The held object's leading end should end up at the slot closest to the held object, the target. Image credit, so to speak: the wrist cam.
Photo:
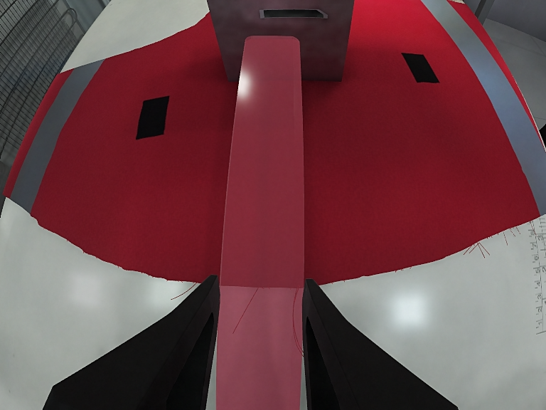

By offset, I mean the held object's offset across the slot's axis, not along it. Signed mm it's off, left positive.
12.8 mm

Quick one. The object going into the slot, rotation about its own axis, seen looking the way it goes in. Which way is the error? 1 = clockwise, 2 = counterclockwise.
1

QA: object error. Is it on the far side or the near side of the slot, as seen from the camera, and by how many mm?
Far side, 14.9 mm

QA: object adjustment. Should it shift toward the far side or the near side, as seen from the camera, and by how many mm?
Near side, 14.9 mm

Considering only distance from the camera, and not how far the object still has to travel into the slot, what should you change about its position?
Move it closer to the camera

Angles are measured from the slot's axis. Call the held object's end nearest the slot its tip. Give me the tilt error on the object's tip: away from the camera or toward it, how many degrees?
Toward the camera, 2°

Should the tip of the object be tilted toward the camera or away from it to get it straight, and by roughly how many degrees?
Away from the camera, 2°
